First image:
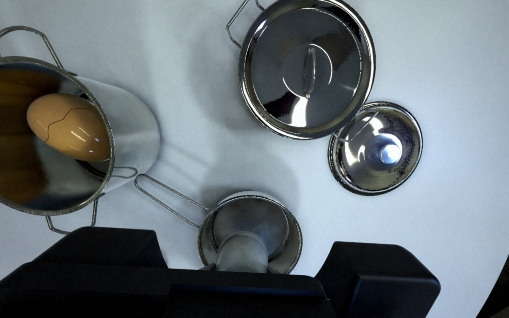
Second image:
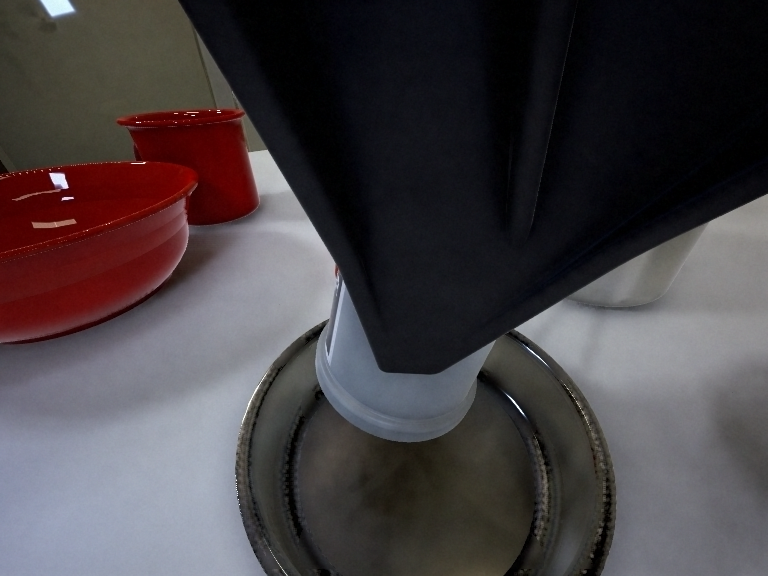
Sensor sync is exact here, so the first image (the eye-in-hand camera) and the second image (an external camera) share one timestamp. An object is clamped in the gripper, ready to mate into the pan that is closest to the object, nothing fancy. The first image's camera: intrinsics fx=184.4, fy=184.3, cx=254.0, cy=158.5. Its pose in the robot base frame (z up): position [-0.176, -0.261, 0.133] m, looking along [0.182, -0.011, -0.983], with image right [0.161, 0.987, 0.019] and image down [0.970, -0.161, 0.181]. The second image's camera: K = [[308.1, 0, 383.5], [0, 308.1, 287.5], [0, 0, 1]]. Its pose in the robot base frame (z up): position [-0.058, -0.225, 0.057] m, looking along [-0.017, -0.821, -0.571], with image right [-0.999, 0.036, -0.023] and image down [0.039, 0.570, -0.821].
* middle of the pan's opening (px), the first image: (250, 245)
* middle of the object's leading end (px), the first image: (242, 256)
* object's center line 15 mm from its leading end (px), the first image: (242, 265)
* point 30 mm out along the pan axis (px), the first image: (249, 269)
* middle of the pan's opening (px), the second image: (416, 402)
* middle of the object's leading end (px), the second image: (394, 367)
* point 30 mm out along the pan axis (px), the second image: (420, 324)
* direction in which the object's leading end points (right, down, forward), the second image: [-0.19, 0.78, 0.60]
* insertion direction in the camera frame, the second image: [0.02, 0.82, 0.57]
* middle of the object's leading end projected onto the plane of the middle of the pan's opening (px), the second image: (394, 380)
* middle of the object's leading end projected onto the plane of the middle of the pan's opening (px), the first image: (242, 251)

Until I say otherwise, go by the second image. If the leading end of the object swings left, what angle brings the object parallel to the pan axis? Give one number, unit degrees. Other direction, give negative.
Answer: -12

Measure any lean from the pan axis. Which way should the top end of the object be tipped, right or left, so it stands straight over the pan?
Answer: It should be tipped left.

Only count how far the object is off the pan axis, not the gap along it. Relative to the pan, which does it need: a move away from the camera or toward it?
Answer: toward

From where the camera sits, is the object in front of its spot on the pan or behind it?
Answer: behind

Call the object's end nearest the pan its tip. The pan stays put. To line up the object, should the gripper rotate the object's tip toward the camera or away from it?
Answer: Rotate the tip 2° toward the camera.
